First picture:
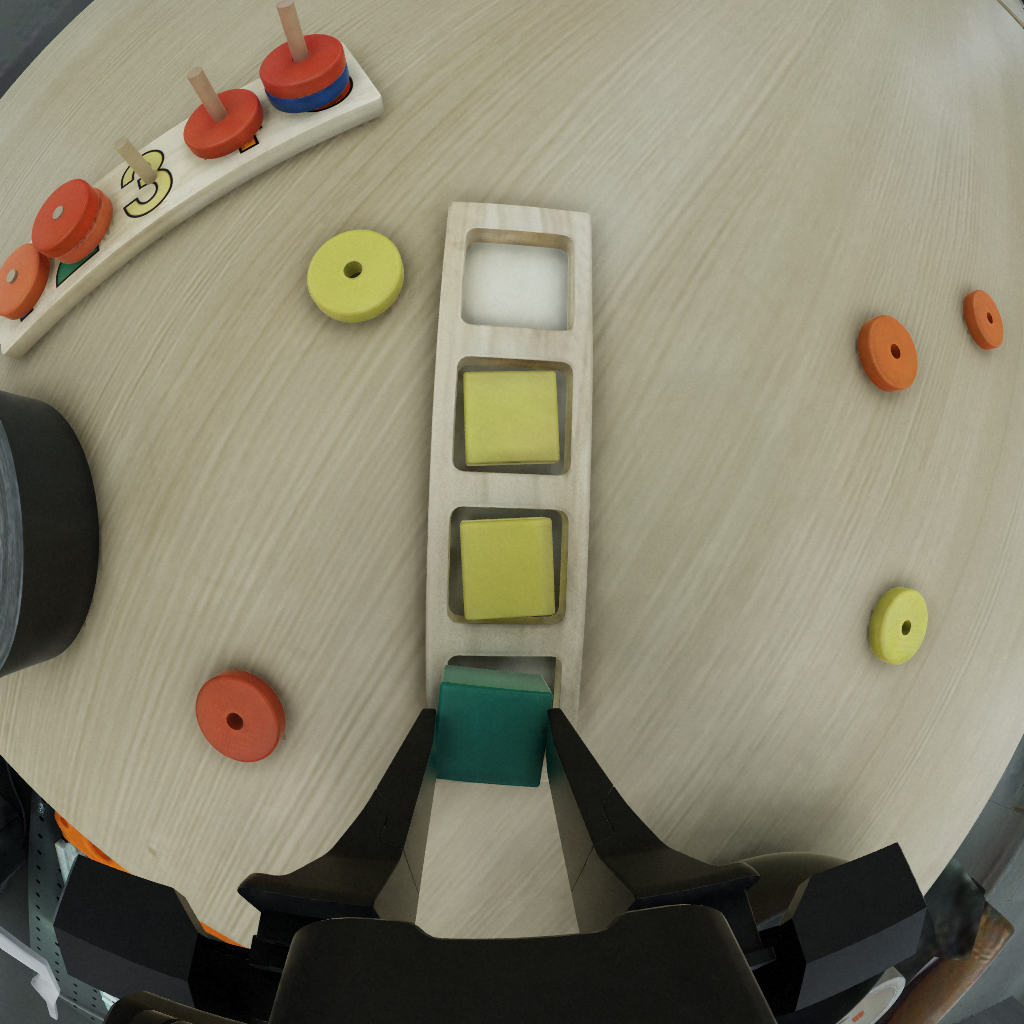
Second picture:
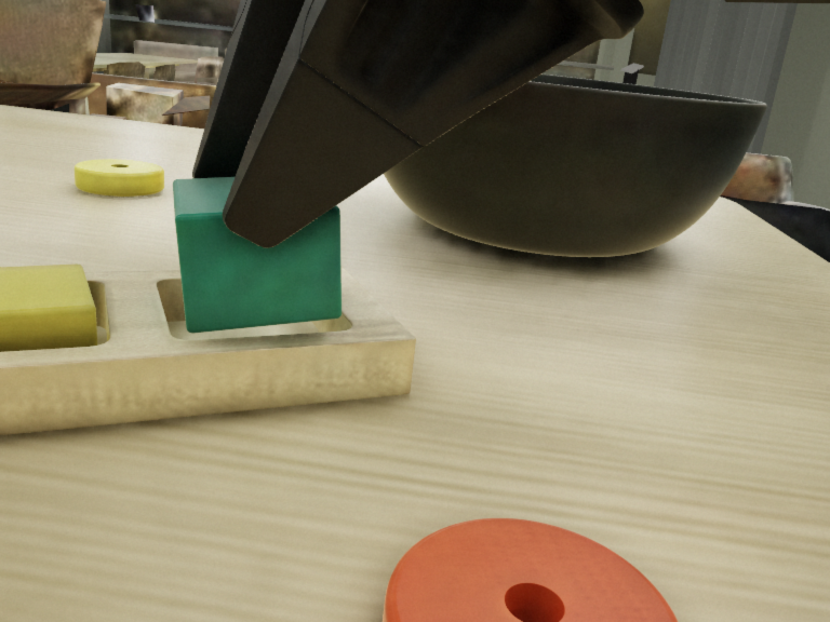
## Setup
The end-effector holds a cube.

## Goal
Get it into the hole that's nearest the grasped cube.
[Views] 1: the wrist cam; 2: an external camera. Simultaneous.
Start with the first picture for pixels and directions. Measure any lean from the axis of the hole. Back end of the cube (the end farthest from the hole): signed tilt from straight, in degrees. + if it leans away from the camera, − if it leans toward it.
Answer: -5°
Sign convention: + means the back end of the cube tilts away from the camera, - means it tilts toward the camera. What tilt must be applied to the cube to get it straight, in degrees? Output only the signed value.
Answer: +5
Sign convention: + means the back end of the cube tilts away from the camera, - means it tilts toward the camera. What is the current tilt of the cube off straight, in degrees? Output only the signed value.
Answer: -5
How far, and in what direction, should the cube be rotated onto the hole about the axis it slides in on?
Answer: 5 degrees counterclockwise
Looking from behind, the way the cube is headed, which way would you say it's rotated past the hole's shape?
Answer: Clockwise.
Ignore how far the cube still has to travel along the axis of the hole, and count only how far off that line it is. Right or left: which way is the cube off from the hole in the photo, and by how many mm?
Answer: Left, 5 mm
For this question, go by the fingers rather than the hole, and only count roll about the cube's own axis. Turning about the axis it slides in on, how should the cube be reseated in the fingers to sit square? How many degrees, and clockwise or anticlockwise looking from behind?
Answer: 6 degrees anticlockwise
